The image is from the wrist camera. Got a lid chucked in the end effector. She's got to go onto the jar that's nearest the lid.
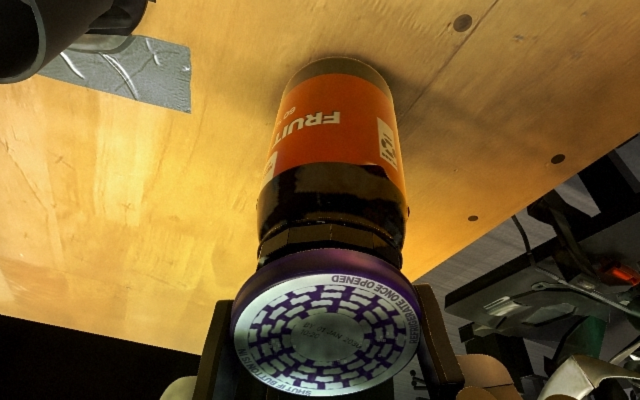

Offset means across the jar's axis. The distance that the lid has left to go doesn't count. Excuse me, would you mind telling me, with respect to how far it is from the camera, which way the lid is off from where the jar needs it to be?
Too near the camera
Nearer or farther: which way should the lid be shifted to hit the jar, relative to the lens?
Farther
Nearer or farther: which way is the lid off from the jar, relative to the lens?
Nearer
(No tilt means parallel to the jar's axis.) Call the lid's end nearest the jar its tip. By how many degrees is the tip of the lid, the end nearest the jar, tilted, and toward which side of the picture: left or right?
5° to the left
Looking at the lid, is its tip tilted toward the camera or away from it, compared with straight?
away
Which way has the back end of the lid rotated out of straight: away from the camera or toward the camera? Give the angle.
Toward the camera, 18°
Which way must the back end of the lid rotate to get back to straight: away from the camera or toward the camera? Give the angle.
Away from the camera, 18°
